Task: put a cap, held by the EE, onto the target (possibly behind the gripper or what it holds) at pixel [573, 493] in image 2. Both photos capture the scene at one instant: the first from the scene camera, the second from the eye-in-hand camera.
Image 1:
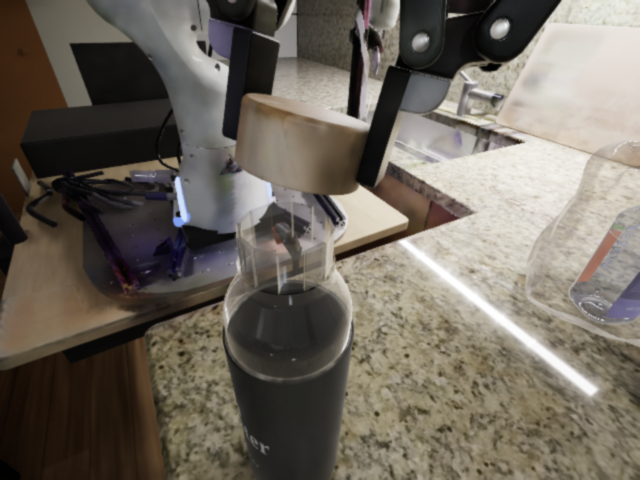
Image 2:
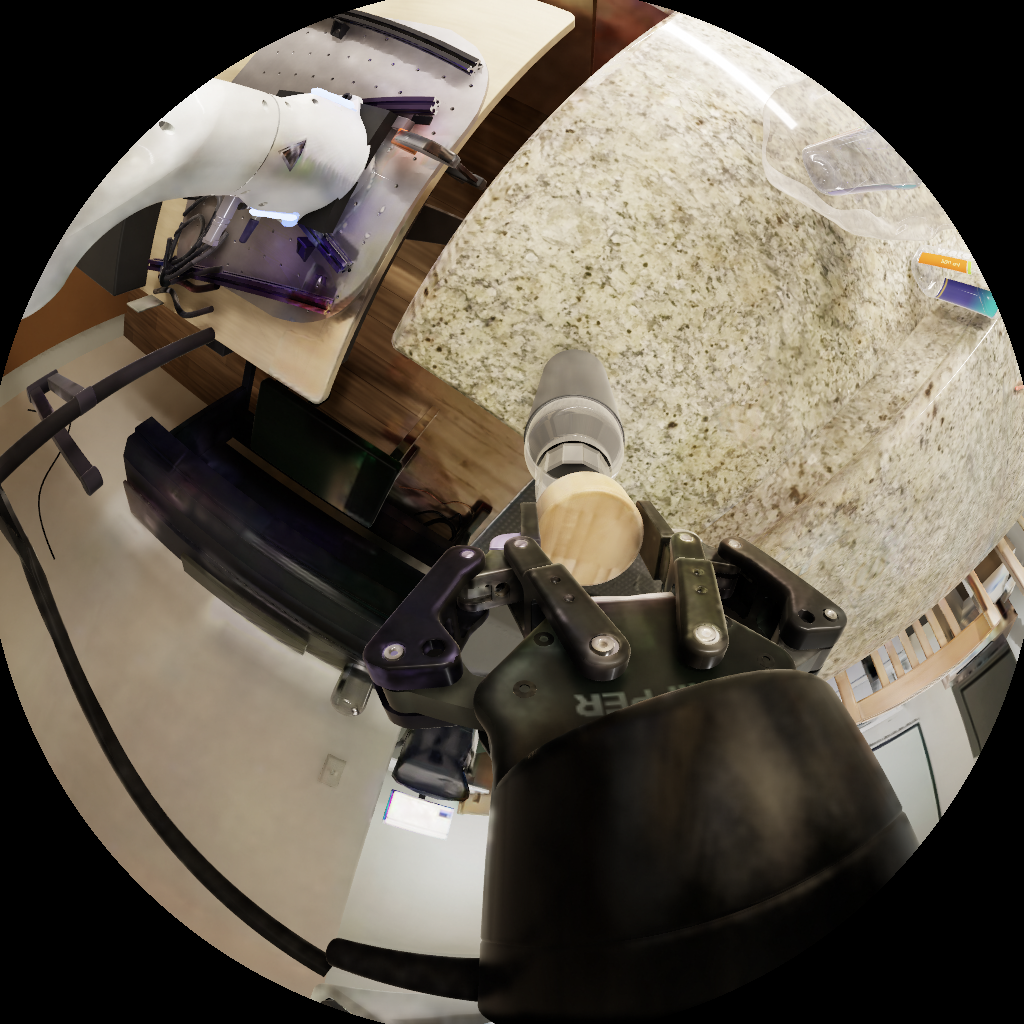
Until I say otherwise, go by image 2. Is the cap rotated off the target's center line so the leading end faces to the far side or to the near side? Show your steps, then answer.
Leading end at (582, 518)
20 mm back along its center line: (590, 538)
If it were straight, that would be at (582, 546)
The difference has a component of 7.1 px to the near side
At about 1.69 px/mm, that's 7.1 / 1.69 = 4.2 mm
Its back end leans asin(4.2 / 20) = 12° that way, so its leading end points to the far side
=> Far side
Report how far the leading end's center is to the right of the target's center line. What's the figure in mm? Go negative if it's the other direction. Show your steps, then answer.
Leading end at (582, 518), target at (573, 493)
Gap along the axis ≈ 25.6 mm
Pushed straight on, it lands at (582, 490)
Its miss has a component of 9.6 px right
Scale that way ≈ 1.81 px/mm
Offset = 9.6 / 1.81 = 5.3 mm
=> +5.3
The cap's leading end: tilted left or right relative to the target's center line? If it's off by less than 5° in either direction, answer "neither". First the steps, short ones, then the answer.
Leading end at (582, 518)
20 mm back along its center line: (590, 538)
If it were straight, that would be at (582, 546)
The difference has a component of 6.9 px right
At about 2.23 px/mm, that's 6.9 / 2.23 = 3.1 mm
Its back end leans asin(3.1 / 20) = 9° that way, so its leading end points left
=> Left
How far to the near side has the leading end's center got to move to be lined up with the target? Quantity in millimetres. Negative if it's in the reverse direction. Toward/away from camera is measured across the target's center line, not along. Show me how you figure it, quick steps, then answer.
Image 2: leading end at (582, 518), target at (573, 493)
Image 1: leading end at (298, 171), target at (285, 225)
Let g be the gap along the axis, d the offset away from image 2's camera, and s the offset to the right in image 2
s ≈ 5.3 mm
In image 2 it looks 12.3 mm out along the axis: 0.56 g + 0.83 d - 0.02 s = 12.3
In image 1 it looks 21.3 mm out along the axis: 0.84 g - 0.49 d - 0.24 s = 21.3
Solving: g = 25.5 mm, d = -2.3 mm
=> -2.3
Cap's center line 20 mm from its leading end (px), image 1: (309, 119)
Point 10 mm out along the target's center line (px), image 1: (284, 205)
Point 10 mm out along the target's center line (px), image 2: (572, 504)
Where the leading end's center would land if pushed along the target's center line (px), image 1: (298, 225)
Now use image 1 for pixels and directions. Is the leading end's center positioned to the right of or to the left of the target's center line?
Right
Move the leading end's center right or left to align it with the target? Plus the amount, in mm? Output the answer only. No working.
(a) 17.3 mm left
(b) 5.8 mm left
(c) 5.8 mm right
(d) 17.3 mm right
b
